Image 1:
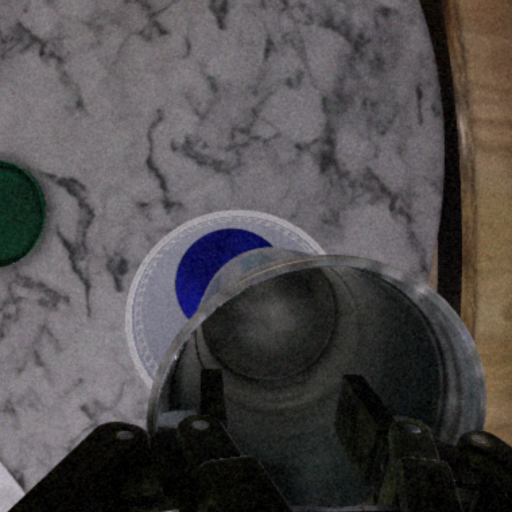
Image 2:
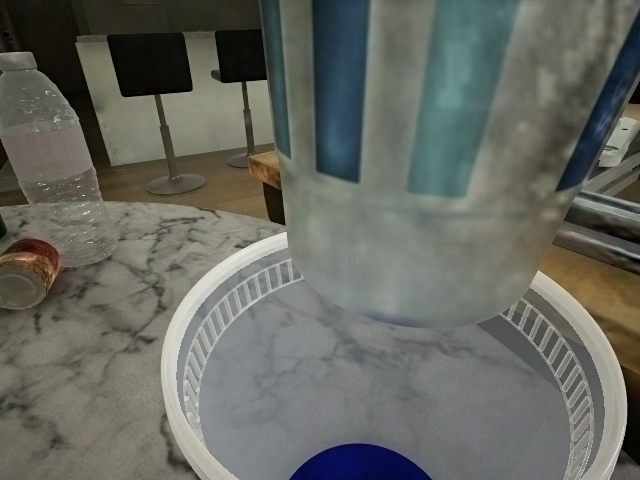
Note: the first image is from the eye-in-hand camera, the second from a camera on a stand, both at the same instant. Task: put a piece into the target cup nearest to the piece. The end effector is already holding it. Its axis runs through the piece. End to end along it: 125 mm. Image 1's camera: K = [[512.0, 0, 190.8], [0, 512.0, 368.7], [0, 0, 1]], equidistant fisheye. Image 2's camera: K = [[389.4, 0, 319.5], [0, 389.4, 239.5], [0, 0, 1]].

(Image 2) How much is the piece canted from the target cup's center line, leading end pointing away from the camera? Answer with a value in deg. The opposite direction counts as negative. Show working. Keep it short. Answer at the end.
Leading end at (401, 256)
50 mm back along its center line: (430, 80)
If it were straight, that would be at (416, 79)
The difference has a component of 0.5 px towards the camera
At about 0.55 px/mm, that's 0.5 / 0.55 = 0.9 mm
Its tail end leans asin(0.9 / 50) = 1° that way, so its leading end points away from the camera
Final answer: 1

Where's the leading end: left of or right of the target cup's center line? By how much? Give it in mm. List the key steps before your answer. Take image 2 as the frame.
Leading end at (401, 256), target cup at (377, 310)
Gap along the axis ≈ 8.8 mm
Pushed straight in, it lands at (398, 280)
Its miss has a component of 19.1 px right
Scale that way ≈ 3.42 px/mm
Offset = 19.1 / 3.42 = 5.6 mm
Final answer: 5.6 mm right

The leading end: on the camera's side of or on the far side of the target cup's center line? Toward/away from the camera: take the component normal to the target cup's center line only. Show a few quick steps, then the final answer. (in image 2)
Image 2: leading end at (401, 256), target cup at (377, 310)
Image 1: leading end at (269, 315), target cup at (238, 325)
Let g be the gap along the axis, d the offset away from image 2's camera, and s the offset to the right in image 2
s ≈ 5.6 mm
In image 2 it looks 16.7 mm out along the axis: 0.78 g + 0.63 d - 0.02 s = 16.7
In image 1 it looks 16.2 mm across the axis (right is positive): 0.82 d + 0.58 s = 16.2
Solving: g = 8.8 mm, d = 15.8 mm
Final answer: far side

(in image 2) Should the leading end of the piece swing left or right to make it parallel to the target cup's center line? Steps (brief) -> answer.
Leading end at (401, 256)
50 mm back along its center line: (430, 80)
If it were straight, that would be at (416, 79)
The difference has a component of 14.0 px right
At about 4.31 px/mm, that's 14.0 / 4.31 = 3.2 mm
Its tail end leans asin(3.2 / 50) = 4° that way, so its leading end points left
Final answer: right
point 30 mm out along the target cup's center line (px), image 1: (240, 340)
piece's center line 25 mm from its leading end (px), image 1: (277, 330)
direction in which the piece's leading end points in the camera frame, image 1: [0.01, -0.37, 0.93]
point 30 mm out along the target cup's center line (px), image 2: (383, 214)
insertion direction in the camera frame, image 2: [0.03, 0.87, 0.48]
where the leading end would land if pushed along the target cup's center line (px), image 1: (268, 311)

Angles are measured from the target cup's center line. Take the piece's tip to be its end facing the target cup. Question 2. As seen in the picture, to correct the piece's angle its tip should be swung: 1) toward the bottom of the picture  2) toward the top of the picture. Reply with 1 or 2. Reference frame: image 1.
1
